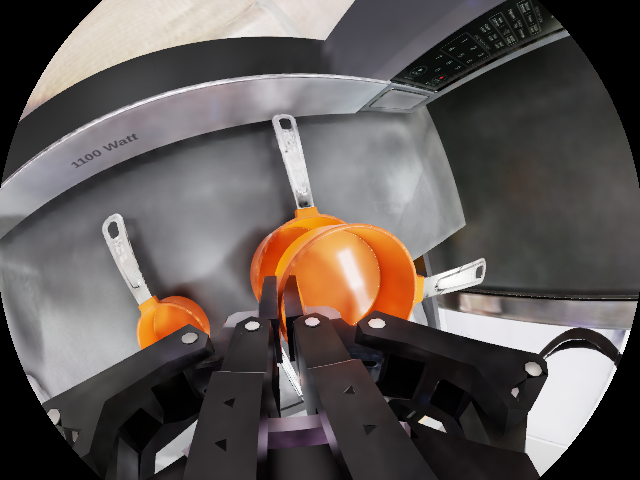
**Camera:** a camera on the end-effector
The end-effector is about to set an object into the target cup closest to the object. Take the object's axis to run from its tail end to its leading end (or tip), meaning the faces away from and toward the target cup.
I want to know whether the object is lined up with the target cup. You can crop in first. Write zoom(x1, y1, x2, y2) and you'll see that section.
zoom(230, 180, 430, 380)
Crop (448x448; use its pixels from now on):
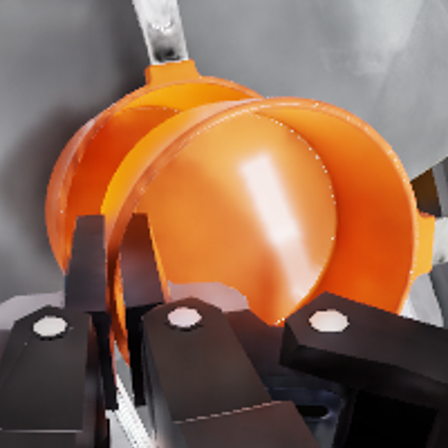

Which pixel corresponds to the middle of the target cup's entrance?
(205, 222)

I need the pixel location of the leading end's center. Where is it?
(229, 232)

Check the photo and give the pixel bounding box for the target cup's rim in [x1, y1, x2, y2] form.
[67, 83, 316, 355]

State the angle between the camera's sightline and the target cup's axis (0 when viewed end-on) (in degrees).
25.8°

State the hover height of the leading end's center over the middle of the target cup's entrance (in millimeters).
17.0 mm

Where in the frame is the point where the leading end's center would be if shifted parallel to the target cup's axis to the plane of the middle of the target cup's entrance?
(202, 226)

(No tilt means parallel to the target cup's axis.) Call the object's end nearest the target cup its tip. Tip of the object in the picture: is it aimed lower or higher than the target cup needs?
higher

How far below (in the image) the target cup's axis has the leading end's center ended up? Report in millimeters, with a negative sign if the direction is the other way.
1.4

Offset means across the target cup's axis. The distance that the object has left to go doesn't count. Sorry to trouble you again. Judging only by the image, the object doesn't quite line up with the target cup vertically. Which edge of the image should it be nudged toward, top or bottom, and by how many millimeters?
Top, 1.4 mm

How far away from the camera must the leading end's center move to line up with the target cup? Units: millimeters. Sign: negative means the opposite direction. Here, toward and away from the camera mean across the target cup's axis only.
0.6

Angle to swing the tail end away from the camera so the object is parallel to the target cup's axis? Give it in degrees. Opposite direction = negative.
5.5

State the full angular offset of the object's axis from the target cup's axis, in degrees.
11.7°
